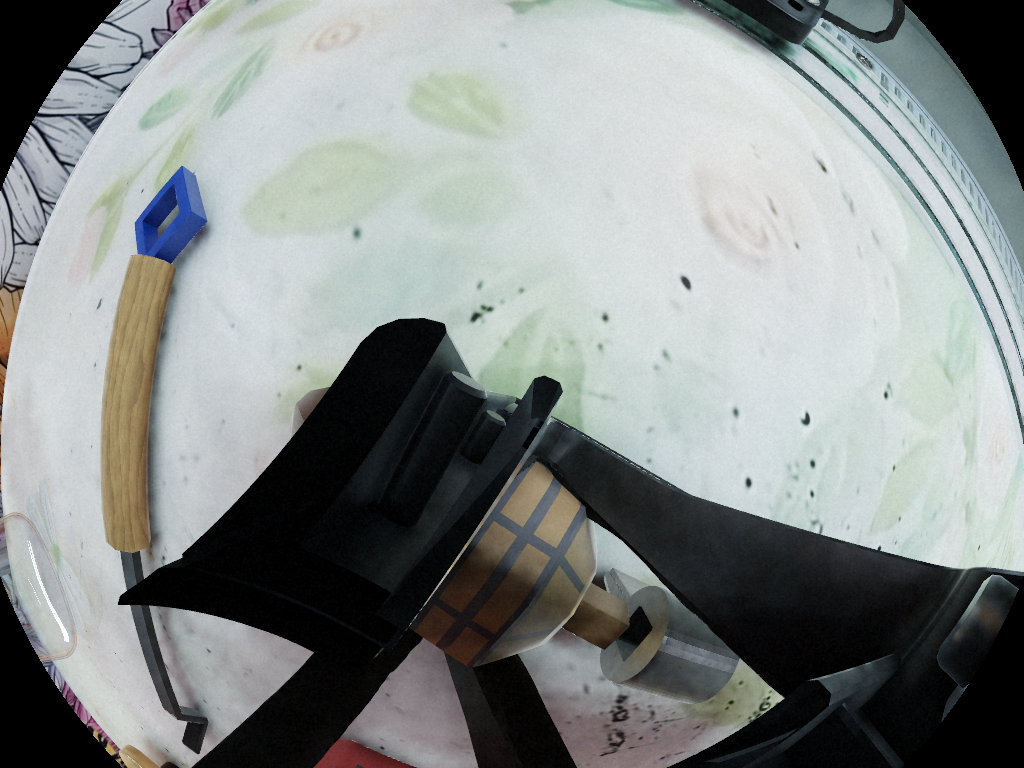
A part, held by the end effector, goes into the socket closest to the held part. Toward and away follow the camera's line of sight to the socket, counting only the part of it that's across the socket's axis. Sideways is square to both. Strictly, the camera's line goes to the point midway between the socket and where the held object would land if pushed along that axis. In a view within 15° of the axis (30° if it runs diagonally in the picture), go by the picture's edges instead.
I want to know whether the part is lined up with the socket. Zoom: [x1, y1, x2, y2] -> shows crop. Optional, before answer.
[460, 500, 680, 720]
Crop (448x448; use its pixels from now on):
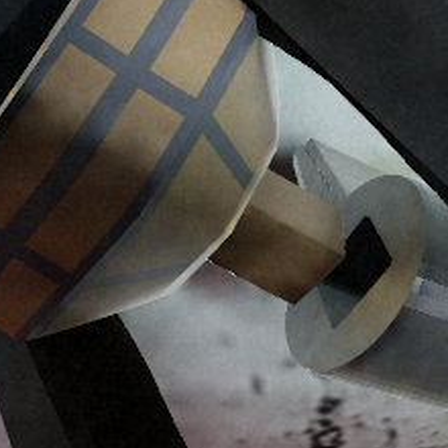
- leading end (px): (320,258)
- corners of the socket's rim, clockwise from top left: (367,212), (393,261), (332,331), (314,278)
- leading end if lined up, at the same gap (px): (332,263)

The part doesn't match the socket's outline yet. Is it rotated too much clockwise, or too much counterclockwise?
It's rotated too much clockwise.

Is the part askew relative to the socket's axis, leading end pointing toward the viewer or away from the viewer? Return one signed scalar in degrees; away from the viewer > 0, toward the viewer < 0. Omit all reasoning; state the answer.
-6

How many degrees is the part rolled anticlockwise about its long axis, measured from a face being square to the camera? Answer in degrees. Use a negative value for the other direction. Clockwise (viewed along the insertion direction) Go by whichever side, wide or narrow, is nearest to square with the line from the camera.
-32

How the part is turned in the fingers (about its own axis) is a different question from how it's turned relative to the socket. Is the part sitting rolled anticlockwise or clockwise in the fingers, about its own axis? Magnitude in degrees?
anticlockwise, 1 deg
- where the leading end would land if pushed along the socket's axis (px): (338,265)

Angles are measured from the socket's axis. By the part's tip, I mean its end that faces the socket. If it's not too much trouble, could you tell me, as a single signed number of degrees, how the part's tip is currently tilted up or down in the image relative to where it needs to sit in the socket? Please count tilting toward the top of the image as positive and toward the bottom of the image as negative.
-5°
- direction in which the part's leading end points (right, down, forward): [0.83, 0.52, -0.19]

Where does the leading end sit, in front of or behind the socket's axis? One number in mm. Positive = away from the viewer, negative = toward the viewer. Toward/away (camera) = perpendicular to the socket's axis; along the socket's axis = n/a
2
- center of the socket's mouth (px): (351,270)
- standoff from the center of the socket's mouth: 2 mm
